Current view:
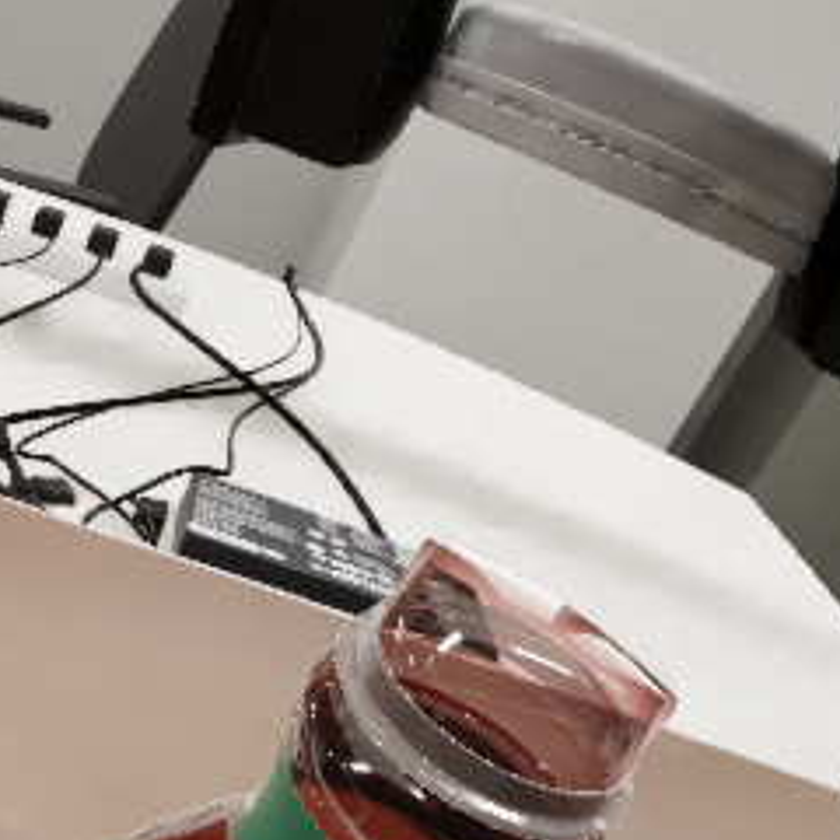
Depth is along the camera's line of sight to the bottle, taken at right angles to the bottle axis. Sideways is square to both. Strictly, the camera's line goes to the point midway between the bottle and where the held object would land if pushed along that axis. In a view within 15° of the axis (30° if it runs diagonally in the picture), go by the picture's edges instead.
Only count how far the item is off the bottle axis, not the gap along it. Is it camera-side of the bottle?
Yes.

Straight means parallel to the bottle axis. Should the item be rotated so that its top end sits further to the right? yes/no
yes

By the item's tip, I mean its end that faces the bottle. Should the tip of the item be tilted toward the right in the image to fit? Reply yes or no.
no

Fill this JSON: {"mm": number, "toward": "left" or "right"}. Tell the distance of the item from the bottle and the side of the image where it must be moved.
{"mm": 18, "toward": "right"}
